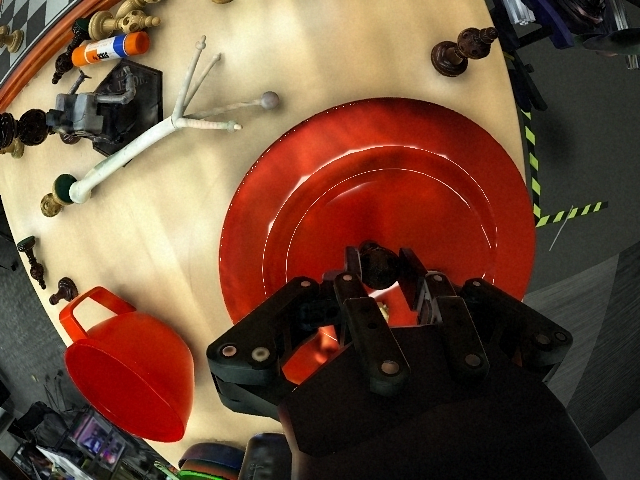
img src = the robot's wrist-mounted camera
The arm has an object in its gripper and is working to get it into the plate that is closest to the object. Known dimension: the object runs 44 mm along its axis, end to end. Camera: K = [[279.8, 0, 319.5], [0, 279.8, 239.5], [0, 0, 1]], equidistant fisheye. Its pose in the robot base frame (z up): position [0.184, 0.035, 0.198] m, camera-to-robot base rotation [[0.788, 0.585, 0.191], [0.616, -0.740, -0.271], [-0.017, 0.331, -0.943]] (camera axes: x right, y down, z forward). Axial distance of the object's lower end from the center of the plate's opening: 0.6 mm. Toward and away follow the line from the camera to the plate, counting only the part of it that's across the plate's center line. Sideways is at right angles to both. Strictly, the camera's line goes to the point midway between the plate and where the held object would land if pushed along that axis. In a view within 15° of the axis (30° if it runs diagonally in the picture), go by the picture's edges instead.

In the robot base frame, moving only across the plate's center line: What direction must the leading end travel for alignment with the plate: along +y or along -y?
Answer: -y
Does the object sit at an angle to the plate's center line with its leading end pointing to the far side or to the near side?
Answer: far side
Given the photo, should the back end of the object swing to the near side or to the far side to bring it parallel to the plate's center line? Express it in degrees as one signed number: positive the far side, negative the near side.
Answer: 2
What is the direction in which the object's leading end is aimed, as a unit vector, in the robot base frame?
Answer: [0.01, -0.07, -1.00]
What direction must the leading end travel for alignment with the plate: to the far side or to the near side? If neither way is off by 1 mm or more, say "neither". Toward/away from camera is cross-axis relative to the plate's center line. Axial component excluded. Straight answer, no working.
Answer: far side
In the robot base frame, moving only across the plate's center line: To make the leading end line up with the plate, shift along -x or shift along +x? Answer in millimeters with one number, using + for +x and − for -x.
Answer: 30.2
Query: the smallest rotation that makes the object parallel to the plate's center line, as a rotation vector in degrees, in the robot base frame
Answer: [4, 1, 0]
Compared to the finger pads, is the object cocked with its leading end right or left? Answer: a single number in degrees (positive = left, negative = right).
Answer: 3
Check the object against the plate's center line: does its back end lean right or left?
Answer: right
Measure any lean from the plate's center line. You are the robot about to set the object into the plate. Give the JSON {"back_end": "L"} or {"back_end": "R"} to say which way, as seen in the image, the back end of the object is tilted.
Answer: {"back_end": "R"}
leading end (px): (369, 250)
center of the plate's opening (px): (395, 279)
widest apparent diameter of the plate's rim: 286 px
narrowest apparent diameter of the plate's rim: 258 px
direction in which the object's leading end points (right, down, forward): [-0.01, -0.28, 0.96]
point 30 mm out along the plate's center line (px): (405, 300)
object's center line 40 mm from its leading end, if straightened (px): (379, 277)
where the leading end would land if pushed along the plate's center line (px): (369, 250)
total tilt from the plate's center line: 4 deg
